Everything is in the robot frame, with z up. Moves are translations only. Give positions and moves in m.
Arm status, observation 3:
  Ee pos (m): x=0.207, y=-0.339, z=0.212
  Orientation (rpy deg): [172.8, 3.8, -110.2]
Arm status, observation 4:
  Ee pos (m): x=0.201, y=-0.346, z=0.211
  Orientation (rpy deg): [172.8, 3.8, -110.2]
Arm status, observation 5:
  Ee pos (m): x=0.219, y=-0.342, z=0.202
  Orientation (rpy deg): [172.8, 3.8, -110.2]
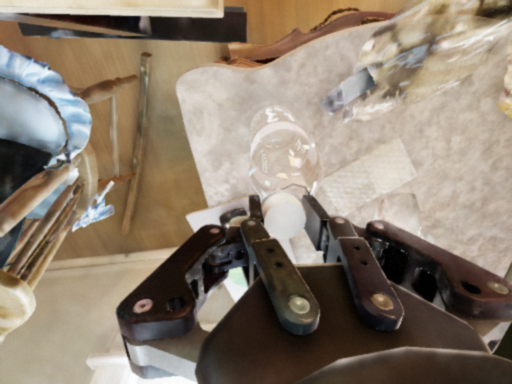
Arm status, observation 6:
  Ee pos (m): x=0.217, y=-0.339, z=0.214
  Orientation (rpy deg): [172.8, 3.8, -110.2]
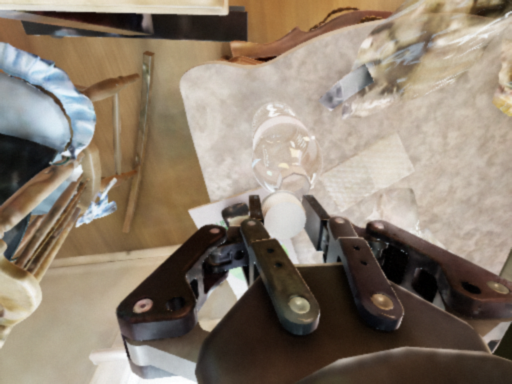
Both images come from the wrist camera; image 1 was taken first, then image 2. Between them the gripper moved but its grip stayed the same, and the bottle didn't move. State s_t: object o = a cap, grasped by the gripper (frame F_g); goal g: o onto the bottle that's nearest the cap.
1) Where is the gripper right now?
x=0.217, y=-0.339, z=0.214

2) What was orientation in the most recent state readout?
[172.8, 3.8, -110.2]

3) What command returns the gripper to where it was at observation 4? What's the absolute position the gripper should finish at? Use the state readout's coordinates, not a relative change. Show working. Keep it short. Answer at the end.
Now at x=0.217, y=-0.339, z=0.214
Move by x=-0.016, y=-0.007, z=-0.003
x: 0.217 - 0.016 = 0.201
y: -0.339 - 0.007 = -0.346
z: 0.214 - 0.003 = 0.211
So: x=0.201, y=-0.346, z=0.211
